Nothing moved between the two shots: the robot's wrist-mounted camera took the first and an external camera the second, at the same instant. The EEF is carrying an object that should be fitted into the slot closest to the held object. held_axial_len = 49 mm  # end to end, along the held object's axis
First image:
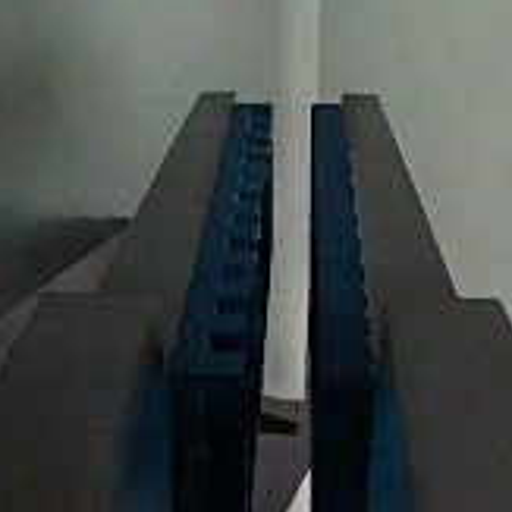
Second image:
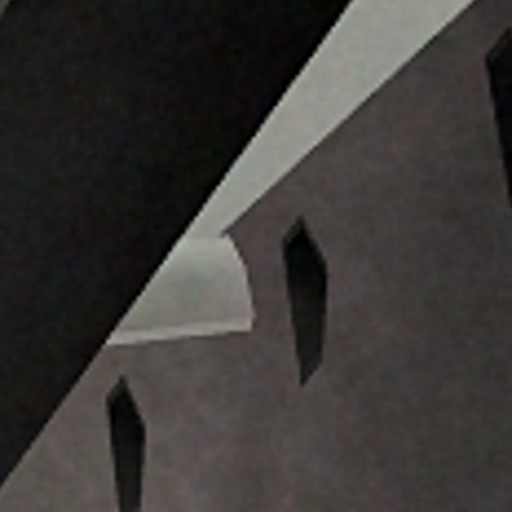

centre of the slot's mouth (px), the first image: (259, 421)
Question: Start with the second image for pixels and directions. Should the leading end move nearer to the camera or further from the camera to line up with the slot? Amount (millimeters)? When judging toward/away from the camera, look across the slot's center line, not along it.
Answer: nearer, 2.6 mm
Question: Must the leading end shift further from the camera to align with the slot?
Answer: no
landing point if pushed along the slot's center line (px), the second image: (285, 285)
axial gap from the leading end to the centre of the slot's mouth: 2.6 mm
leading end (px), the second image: (242, 279)
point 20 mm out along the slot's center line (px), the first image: (286, 257)
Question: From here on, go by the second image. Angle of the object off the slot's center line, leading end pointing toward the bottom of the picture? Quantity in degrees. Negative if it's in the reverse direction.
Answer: -13.6
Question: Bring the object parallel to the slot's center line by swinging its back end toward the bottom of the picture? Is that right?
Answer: no
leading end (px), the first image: (282, 397)
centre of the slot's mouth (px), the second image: (309, 293)
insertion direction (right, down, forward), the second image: [0.85, 0.12, 0.52]
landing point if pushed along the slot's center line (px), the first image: (278, 416)
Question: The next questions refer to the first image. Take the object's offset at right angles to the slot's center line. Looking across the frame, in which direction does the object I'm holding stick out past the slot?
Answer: To the right.
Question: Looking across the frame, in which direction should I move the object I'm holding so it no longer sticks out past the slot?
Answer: To the left.
